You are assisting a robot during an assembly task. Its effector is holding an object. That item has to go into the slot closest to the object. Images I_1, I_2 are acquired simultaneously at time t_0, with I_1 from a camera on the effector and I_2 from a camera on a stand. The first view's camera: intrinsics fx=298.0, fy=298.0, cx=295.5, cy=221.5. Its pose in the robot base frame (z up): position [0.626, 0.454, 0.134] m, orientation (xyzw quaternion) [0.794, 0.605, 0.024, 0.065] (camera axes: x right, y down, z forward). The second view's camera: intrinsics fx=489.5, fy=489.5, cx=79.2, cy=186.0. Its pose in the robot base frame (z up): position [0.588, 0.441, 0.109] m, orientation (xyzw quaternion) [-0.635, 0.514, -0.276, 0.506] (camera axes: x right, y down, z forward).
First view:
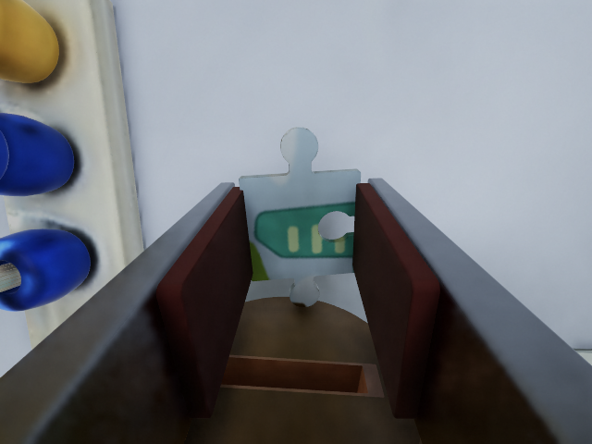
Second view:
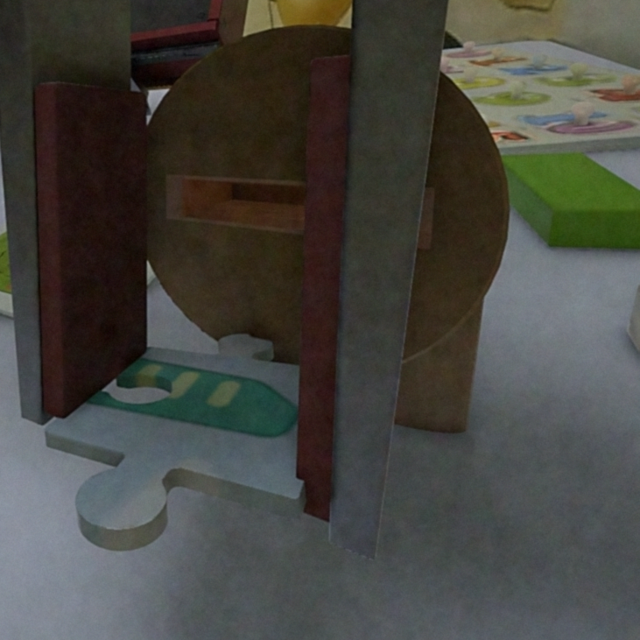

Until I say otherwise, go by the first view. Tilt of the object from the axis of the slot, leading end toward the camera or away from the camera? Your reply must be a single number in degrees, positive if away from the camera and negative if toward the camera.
2

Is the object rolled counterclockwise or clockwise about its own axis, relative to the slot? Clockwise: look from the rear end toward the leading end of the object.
Counterclockwise

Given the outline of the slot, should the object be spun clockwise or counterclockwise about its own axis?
Clockwise

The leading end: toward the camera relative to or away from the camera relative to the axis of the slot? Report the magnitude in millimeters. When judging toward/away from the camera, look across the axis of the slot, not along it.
23.1 mm away

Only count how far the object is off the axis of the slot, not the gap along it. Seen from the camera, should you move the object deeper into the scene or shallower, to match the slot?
Shallower

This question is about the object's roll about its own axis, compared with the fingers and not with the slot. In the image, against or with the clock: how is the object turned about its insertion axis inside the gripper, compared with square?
against the clock

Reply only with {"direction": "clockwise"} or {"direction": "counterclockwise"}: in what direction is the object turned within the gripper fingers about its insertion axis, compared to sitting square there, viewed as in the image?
{"direction": "counterclockwise"}
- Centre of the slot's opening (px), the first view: (287, 374)
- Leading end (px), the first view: (304, 305)
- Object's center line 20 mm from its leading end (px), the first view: (302, 243)
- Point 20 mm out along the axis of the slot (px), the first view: (292, 297)
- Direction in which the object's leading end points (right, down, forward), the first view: [0.04, 0.91, 0.42]
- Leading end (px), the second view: (252, 340)
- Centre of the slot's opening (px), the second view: (277, 205)
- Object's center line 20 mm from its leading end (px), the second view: (212, 390)
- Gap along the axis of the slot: 0.4 mm
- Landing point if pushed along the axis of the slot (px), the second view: (253, 339)
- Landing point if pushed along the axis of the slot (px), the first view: (304, 306)

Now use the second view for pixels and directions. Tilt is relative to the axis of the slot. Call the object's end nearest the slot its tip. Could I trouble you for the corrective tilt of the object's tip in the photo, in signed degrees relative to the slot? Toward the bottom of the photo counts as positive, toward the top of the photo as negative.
-2°

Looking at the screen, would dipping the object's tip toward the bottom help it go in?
No

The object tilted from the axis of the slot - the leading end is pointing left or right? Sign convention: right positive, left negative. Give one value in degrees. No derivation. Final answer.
-5

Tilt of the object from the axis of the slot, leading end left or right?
Left
